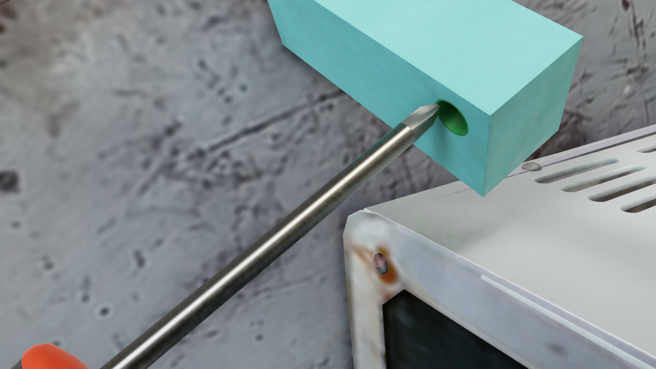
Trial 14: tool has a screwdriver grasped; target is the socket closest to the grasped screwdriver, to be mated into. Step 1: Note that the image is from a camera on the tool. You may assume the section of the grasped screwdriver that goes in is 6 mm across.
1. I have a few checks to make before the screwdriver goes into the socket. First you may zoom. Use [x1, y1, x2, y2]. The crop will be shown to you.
[370, 70, 500, 200]
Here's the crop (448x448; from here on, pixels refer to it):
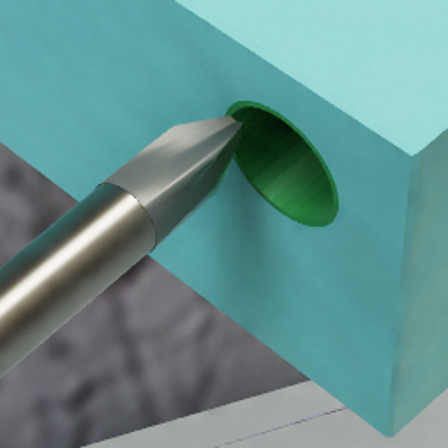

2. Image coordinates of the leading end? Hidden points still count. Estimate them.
(235, 125)

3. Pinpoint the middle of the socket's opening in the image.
(280, 164)

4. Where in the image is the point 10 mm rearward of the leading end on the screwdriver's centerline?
(143, 202)

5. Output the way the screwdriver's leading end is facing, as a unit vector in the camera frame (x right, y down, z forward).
[0.73, -0.59, 0.35]

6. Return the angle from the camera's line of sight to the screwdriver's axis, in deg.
55.5

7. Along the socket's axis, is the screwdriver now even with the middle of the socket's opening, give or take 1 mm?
yes

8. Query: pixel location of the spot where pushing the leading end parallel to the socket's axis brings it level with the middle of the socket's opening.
(242, 120)

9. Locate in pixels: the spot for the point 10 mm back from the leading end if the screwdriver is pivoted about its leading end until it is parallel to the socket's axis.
(136, 207)

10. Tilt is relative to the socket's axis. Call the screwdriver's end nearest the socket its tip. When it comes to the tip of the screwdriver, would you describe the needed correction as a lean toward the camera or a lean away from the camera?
Toward

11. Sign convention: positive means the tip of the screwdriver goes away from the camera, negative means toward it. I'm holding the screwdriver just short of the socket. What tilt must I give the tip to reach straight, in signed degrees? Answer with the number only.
-7.3

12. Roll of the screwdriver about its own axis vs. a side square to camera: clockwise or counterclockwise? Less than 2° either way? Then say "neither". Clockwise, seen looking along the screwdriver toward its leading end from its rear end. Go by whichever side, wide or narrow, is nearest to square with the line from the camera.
counterclockwise

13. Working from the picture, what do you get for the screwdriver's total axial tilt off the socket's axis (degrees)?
7.4
